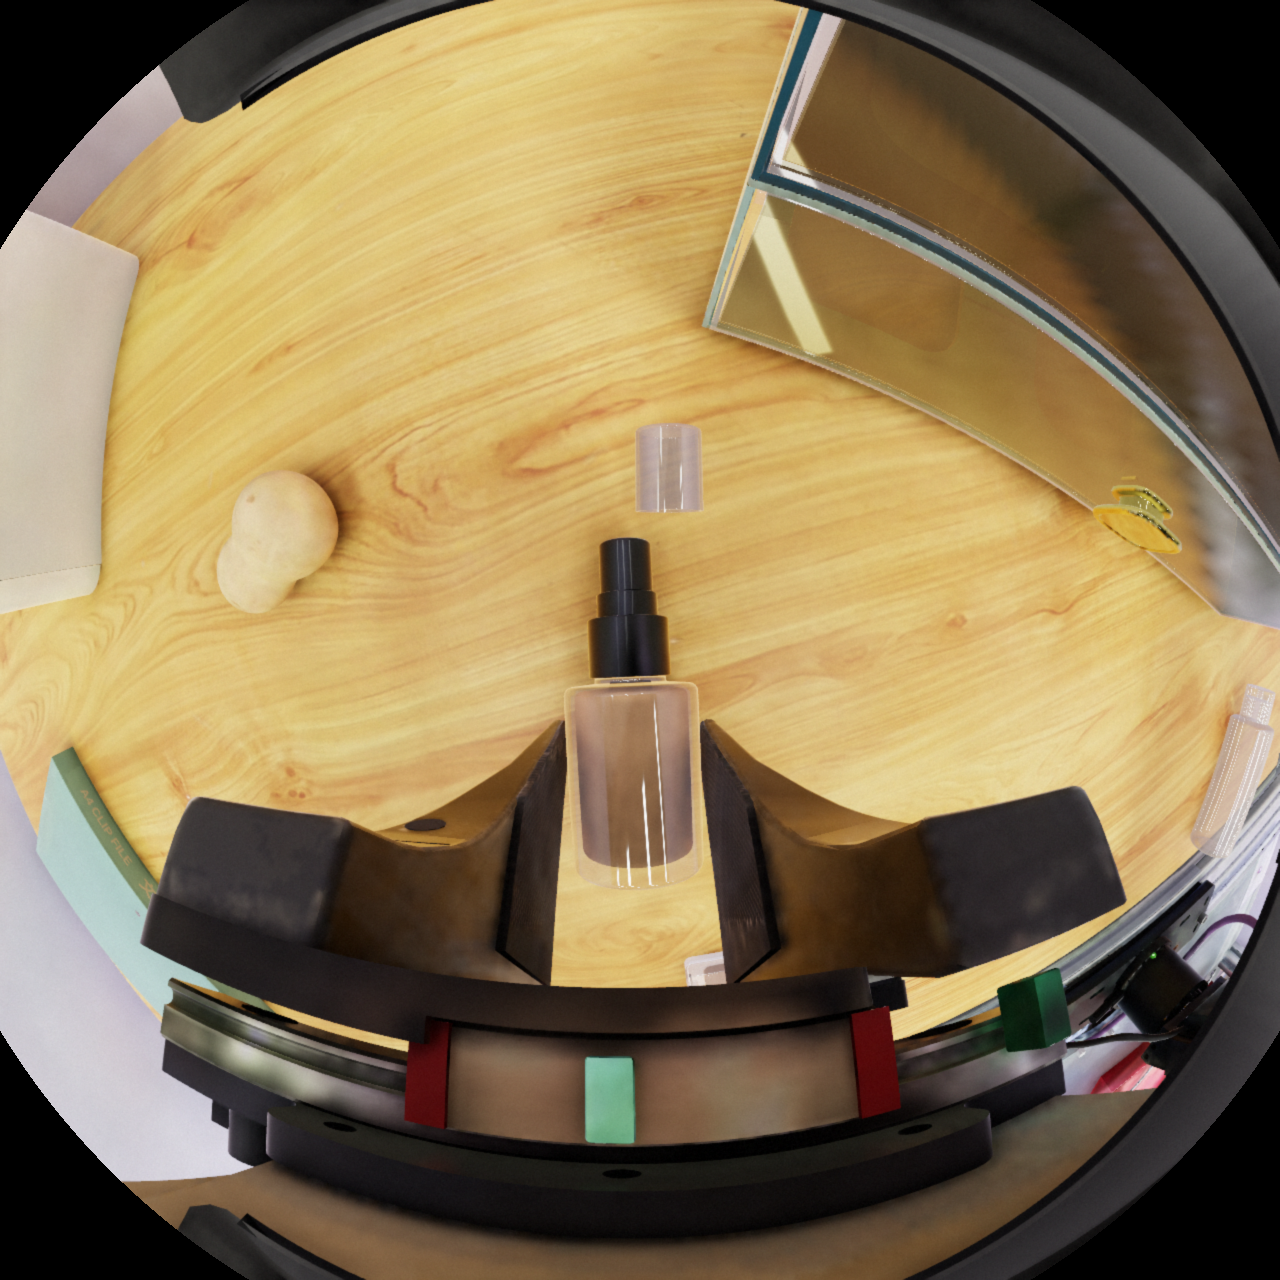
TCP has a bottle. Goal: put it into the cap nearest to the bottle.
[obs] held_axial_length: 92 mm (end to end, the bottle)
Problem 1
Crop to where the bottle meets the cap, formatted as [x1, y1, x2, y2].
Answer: [460, 470, 710, 720]
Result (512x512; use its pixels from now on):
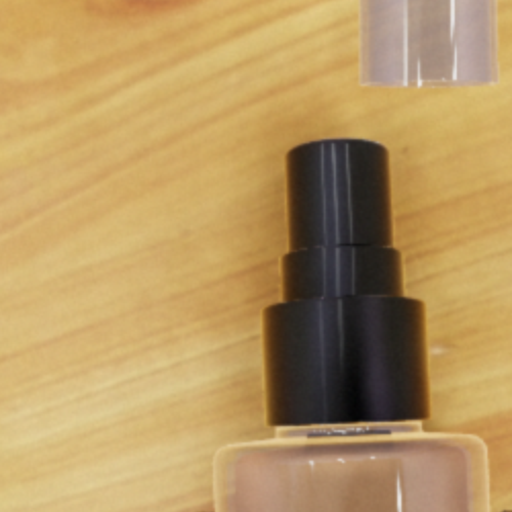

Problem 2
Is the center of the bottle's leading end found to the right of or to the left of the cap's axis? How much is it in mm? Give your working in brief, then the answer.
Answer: Leading end at [337, 150], cap at [428, 84]
Gap along the axis ≈ 9.1 mm
Pushed straight in, it lands at [336, 84]
Its miss has a component of 92.8 px to the left
Scale that way ≈ 7.23 px/mm
Offset = 92.8 / 7.23 = 12.8 mm
=> left, 12.8 mm

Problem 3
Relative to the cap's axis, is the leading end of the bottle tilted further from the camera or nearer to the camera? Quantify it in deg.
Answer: further, 16°

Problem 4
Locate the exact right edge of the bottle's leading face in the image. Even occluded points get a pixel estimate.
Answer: [390, 147]

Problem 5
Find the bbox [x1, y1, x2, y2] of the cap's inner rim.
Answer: [366, 81, 492, 87]

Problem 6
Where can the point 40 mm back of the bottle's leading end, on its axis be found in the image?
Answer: [349, 441]

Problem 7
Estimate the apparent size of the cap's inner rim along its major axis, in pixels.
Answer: 127 px

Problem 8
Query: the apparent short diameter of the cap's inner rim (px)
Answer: 6 px

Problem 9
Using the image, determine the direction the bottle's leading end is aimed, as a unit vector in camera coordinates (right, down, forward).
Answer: [-0.04, -1.00, 0.07]
